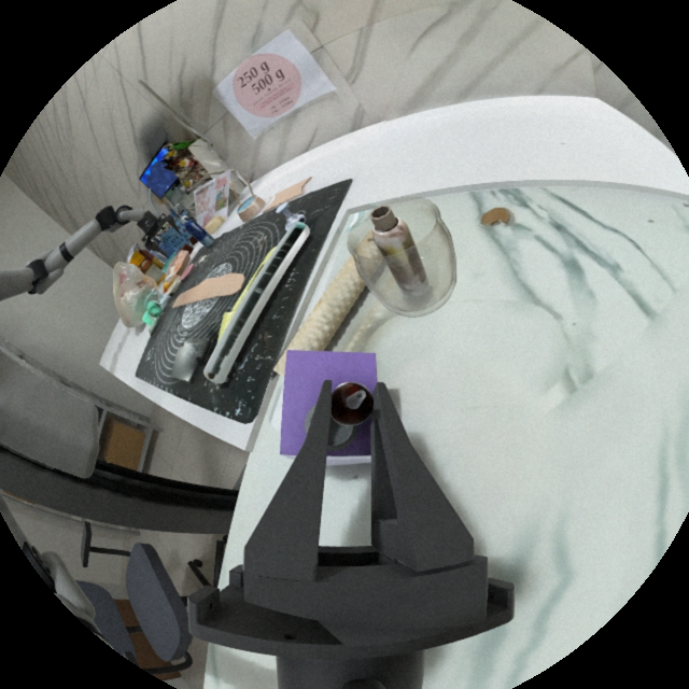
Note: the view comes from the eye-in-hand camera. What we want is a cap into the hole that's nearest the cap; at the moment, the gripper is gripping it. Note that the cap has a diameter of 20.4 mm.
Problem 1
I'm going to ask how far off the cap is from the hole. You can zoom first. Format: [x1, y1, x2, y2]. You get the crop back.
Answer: [260, 330, 410, 480]
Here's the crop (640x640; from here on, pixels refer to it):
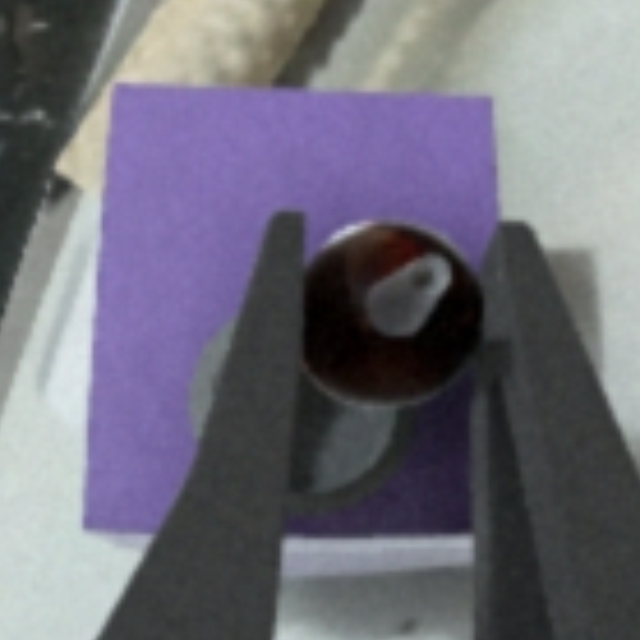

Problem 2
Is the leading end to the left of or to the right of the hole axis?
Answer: right

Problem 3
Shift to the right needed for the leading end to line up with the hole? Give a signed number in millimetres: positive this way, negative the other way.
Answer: -8

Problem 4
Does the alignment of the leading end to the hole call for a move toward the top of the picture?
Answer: no

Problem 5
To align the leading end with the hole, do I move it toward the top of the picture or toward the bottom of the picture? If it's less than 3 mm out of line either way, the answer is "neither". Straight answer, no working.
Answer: down

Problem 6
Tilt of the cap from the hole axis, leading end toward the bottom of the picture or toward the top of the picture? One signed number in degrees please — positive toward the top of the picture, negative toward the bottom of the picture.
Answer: 9

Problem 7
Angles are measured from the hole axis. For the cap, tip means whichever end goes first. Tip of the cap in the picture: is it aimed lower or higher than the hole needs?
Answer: higher

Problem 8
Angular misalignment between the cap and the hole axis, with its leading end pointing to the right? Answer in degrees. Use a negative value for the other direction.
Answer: 1
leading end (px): (376, 324)
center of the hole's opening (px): (303, 402)
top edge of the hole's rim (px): (305, 314)
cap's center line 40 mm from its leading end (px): (426, 278)
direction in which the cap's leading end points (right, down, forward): [-0.09, 0.33, 0.94]

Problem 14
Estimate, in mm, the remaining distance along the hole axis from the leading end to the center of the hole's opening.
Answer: Unclear when looking along the axis: probably 0 to 14 mm. A side view would help.
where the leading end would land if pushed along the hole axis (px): (371, 336)
